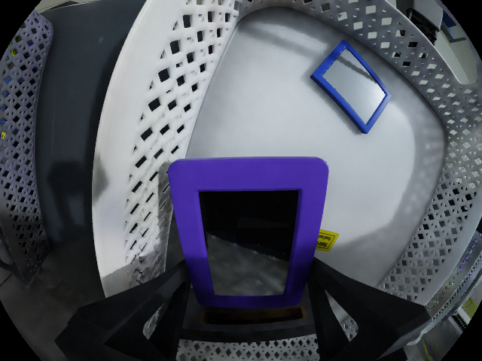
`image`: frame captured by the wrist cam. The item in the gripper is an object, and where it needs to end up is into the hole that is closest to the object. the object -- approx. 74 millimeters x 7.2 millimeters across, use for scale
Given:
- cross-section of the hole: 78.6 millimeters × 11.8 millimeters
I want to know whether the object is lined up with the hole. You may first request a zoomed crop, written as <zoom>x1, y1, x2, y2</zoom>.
<zoom>100, 80, 370, 350</zoom>
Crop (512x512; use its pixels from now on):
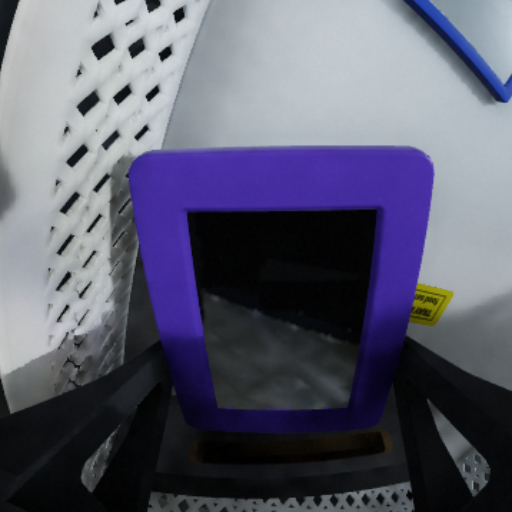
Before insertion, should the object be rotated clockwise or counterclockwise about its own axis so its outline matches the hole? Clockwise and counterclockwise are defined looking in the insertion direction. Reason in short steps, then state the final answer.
Across its leading end, its midline runs from [192, 422] to [372, 421]
Matched to the hole, that would run from [191, 425] to [372, 419]
So it's rolled about 2° clockwise
Final answer: counterclockwise
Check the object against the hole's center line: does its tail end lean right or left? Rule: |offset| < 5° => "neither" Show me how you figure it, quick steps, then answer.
Leading end at [282, 427]
50 mm back along its center line: [282, 336]
If it were straight, that would be at [279, 334]
The difference has a component of 3.2 px right
At about 3.38 px/mm, that's 3.2 / 3.38 = 0.9 mm
Its tail end leans asin(0.9 / 50) = 1° that way, so its leading end points left
Final answer: neither
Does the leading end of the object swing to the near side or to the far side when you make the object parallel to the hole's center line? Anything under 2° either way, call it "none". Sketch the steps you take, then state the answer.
Leading end at [282, 427]
50 mm back along its center line: [282, 336]
If it were straight, that would be at [279, 334]
The difference has a component of 2.1 px to the near side
At about 2.15 px/mm, that's 2.1 / 2.15 = 1.0 mm
Its tail end leans asin(1.0 / 50) = 1° that way, so its leading end points to the far side
Final answer: none
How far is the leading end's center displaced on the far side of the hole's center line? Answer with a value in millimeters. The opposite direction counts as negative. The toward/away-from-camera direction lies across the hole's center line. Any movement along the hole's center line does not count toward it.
1.8
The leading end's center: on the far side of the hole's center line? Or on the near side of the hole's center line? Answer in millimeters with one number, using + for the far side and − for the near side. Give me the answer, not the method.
1.8
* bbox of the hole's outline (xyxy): [194, 430, 386, 462]
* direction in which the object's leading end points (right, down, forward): [0.03, 0.95, 0.32]
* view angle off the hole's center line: 30°
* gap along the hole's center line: 17.3 mm
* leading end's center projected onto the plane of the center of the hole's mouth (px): [283, 448]
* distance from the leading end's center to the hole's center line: 3.6 mm
